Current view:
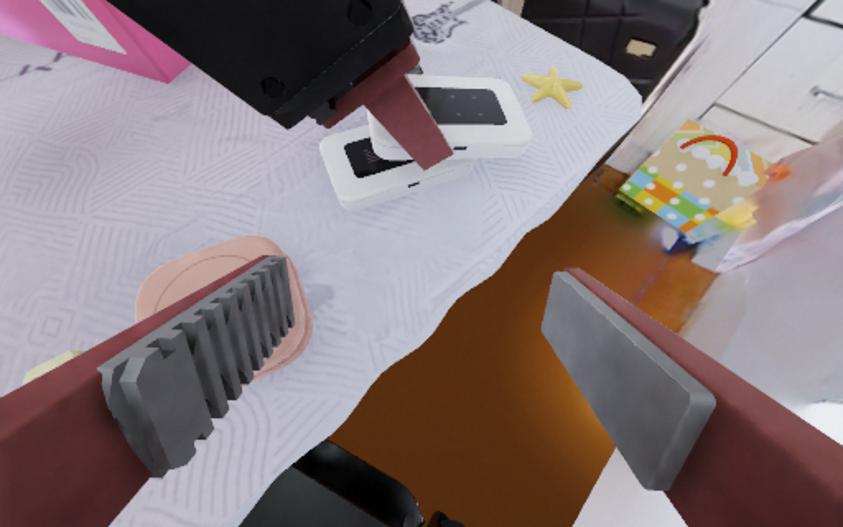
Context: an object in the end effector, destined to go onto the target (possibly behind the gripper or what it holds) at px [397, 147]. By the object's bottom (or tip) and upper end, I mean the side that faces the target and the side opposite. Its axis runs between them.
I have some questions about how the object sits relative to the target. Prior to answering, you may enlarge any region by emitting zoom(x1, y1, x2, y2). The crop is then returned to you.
zoom(210, 0, 650, 440)
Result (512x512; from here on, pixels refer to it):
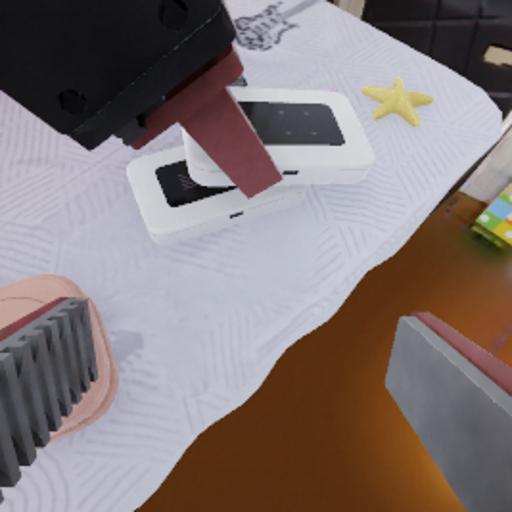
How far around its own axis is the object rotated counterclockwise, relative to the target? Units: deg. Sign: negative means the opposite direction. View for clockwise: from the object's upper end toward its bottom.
-11.9
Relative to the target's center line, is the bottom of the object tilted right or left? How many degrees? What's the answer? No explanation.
Left, 8.5°
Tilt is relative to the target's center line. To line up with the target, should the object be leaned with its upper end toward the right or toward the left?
Its upper end should be leaned toward the left.
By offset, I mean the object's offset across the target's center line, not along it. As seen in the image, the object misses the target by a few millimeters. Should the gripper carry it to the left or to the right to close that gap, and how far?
To the left, 30.9 mm
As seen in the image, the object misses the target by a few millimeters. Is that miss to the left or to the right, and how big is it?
To the right, 30.9 mm
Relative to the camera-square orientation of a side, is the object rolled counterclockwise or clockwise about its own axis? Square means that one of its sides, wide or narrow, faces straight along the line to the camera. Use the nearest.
Counterclockwise
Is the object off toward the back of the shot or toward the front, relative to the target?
Toward the back
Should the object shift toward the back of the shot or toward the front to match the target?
Toward the front
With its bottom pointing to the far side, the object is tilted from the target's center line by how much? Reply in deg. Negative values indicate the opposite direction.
-1.0
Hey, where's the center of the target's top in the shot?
[216, 171]
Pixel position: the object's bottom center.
[272, 146]
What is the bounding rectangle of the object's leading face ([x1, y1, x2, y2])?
[178, 108, 367, 189]
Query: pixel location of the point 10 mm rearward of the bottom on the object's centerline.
[277, 130]
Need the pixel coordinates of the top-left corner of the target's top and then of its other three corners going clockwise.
[122, 160], [271, 119], [313, 183], [150, 235]
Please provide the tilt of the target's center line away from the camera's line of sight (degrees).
46.4°
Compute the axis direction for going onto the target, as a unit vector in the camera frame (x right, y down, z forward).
[-0.01, 0.41, 0.91]
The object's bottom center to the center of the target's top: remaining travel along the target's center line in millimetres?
12.4 mm
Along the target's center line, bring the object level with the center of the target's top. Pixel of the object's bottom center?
[270, 164]
